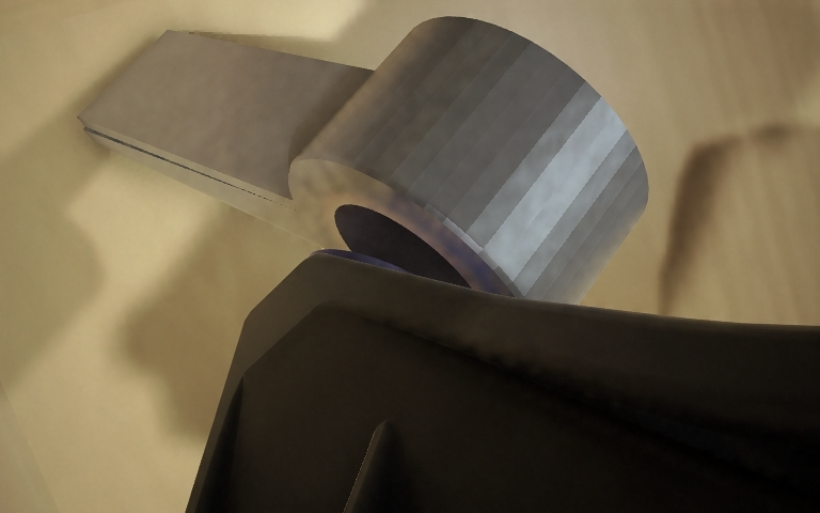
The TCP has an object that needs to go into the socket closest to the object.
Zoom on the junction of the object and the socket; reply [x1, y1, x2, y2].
[220, 90, 500, 370]
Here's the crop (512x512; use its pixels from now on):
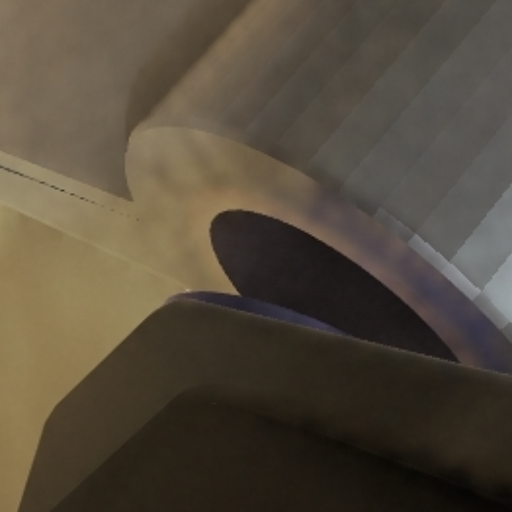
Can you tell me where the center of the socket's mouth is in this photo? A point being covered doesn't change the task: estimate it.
(344, 329)
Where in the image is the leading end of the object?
(302, 369)
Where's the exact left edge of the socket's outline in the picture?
(211, 222)
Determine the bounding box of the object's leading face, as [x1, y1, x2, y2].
[160, 290, 449, 441]
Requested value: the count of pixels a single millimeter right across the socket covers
16.6
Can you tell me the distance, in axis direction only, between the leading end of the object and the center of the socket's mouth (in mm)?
4
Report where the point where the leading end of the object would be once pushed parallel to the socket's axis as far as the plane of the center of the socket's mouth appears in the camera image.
(348, 313)
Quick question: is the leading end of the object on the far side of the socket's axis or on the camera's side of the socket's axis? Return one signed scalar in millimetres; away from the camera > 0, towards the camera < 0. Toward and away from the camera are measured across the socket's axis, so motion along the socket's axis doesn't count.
-3
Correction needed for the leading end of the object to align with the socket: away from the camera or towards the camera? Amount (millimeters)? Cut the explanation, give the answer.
3 mm away
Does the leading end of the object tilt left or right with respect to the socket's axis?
left
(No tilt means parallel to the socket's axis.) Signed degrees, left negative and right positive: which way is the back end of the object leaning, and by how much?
+15°
